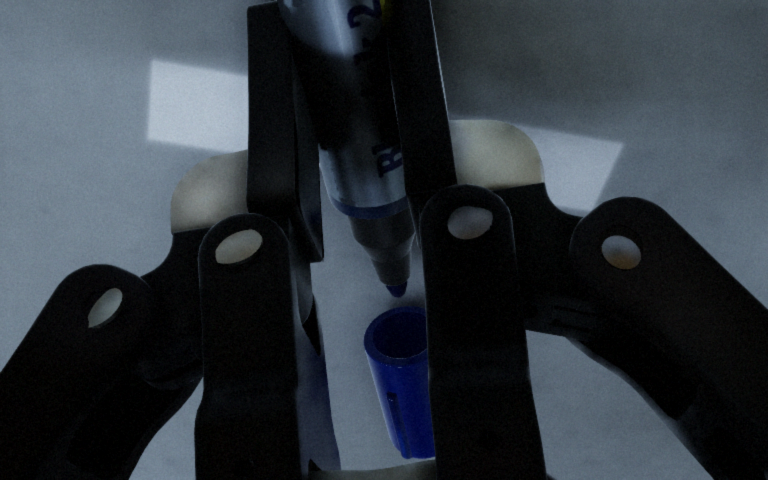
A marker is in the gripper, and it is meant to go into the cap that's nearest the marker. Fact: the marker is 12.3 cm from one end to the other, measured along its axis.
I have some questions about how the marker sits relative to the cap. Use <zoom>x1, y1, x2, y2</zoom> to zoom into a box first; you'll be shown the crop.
<zoom>250, 190, 500, 440</zoom>
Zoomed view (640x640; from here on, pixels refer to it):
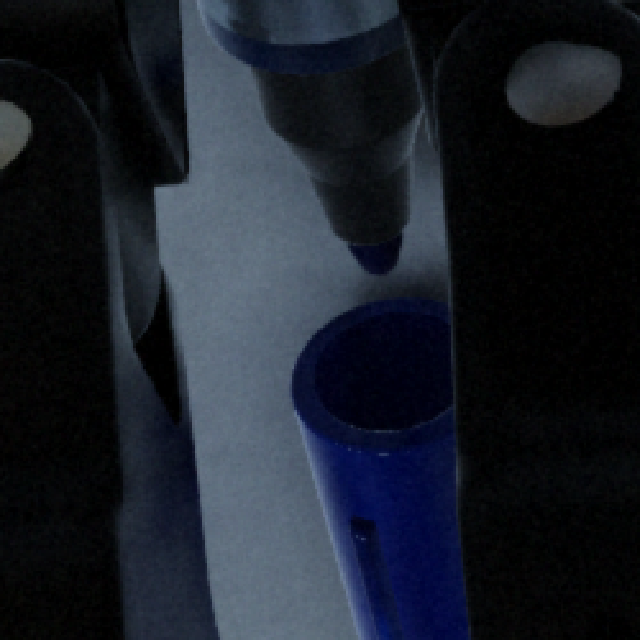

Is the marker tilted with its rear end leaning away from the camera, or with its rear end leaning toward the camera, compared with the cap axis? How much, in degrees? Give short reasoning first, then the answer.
If it were straight, the marker would be seen about 47° from end-on
It's seen about 42° from end-on
Its rear end leans 47 - 42 = 5° toward the camera, so its leading end points away from the camera
Answer: toward, 5°

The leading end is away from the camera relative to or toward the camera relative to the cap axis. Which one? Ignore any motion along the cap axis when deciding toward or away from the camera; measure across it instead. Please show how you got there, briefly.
Leading end at (381, 271), cap at (393, 369)
Gap along the axis ≈ 9.2 mm
Pushed straight in, it lands at (397, 348)
Its miss has a component of 19.9 px away from the camera
Scale that way ≈ 8.52 px/mm
Offset = 19.9 / 8.52 = 2.3 mm
Answer: away

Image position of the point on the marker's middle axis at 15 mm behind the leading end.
(355, 144)

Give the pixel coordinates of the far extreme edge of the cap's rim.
(381, 314)

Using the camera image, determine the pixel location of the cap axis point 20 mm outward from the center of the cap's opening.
(355, 194)

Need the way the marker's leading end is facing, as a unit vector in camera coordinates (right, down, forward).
[0.15, 0.70, 0.70]

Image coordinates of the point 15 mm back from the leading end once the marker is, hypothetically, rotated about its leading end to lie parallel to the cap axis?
(352, 133)
